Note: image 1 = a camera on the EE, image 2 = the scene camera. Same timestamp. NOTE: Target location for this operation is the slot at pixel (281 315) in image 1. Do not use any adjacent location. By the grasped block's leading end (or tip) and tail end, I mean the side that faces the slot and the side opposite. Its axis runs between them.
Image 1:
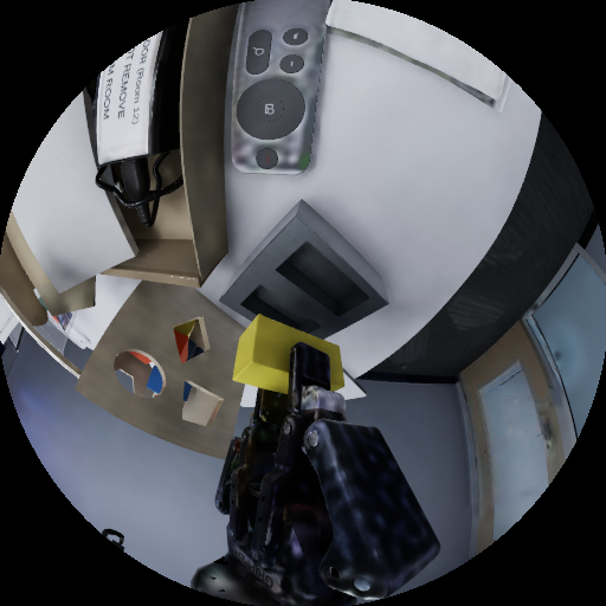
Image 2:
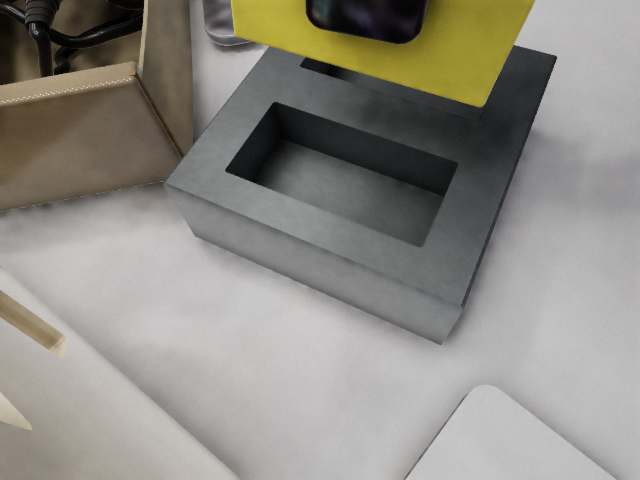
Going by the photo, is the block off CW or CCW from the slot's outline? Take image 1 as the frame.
It's off 7° CCW.

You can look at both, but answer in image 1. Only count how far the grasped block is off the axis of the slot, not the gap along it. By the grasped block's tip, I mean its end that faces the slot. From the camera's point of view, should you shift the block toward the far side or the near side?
The far side

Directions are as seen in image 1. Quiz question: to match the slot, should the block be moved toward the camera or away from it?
Away from it

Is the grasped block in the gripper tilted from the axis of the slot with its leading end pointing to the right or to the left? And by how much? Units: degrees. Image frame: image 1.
7 degrees left

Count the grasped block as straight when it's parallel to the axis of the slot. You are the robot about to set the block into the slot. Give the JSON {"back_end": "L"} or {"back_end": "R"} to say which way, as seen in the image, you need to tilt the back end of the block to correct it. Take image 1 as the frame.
{"back_end": "L"}

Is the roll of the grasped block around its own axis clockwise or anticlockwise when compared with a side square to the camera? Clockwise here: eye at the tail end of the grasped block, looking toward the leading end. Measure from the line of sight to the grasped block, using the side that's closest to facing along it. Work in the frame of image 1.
clockwise
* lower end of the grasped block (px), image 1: (290, 342)
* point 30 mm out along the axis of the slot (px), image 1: (274, 348)
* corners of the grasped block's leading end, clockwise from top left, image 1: (258, 312), (339, 345), (313, 362), (239, 337)
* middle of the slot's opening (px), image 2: (339, 167)
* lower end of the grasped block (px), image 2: (371, 35)
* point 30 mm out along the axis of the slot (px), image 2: (336, 85)
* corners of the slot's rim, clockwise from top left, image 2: (273, 101), (459, 163), (421, 248), (223, 171)
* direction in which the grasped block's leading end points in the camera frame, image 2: [-0.06, 0.49, 0.87]
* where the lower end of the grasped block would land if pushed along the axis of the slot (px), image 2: (367, 126)
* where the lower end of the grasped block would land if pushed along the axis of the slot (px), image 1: (296, 306)
